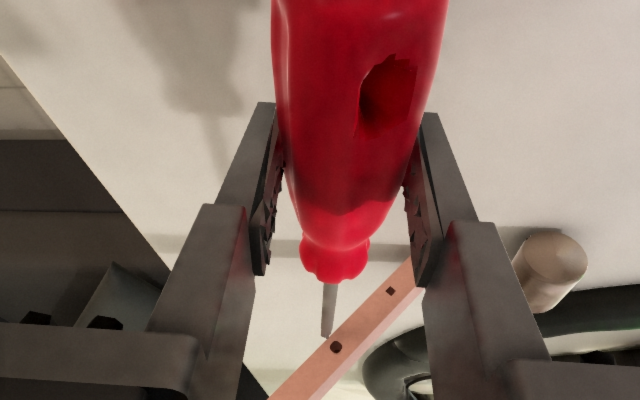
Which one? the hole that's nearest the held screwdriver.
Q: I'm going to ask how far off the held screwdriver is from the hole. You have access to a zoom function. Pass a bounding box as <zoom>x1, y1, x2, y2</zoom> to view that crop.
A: <zoom>270, 270, 370, 370</zoom>
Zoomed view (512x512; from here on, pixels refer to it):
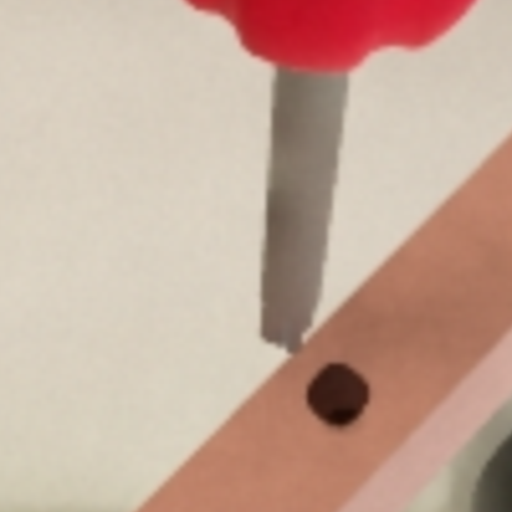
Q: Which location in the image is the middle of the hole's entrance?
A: (337, 395)
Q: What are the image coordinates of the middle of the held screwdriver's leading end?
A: (285, 343)
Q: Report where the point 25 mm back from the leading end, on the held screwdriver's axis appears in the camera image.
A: (294, 263)
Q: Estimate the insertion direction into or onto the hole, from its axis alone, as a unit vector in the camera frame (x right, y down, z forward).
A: [0.08, 0.58, 0.81]
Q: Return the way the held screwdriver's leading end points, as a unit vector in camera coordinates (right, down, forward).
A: [-0.02, 0.56, 0.83]
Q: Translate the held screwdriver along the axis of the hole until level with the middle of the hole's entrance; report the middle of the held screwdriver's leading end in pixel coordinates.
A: (290, 363)
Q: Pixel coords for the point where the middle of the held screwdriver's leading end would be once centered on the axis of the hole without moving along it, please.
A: (334, 375)
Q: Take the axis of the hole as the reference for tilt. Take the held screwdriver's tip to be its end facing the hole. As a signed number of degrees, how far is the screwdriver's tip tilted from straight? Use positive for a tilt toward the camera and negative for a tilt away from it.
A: -3°
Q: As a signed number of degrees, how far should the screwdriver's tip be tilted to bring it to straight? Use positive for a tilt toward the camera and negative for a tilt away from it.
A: +3°
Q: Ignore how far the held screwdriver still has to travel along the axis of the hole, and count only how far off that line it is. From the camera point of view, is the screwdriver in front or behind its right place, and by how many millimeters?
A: Behind, 4 mm
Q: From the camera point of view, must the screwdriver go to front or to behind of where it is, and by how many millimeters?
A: To front, 4 mm
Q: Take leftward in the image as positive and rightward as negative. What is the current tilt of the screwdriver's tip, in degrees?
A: 6°
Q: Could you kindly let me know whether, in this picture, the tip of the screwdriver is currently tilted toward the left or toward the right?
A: The tip is tilted toward the left.
